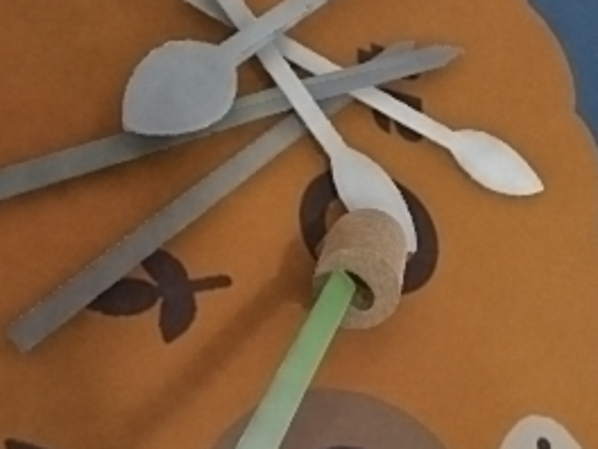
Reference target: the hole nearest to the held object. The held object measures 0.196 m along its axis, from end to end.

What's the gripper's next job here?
Tilt the held object's rear end 5° right and 6° to the near side, pivoting on its leading end. Shift the held object 4 mm right and 3 mm to the far side. Then guide it straight in.

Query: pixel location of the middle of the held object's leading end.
(345,278)

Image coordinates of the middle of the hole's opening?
(355,290)

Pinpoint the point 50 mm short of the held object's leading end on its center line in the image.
(292,385)

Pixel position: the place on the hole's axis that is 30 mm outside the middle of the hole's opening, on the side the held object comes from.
(340,342)

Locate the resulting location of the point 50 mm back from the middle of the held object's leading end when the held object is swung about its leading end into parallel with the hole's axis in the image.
(316,373)

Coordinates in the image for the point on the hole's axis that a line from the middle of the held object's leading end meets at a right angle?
(354,292)

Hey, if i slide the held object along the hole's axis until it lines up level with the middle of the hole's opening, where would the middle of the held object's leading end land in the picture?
(345,276)
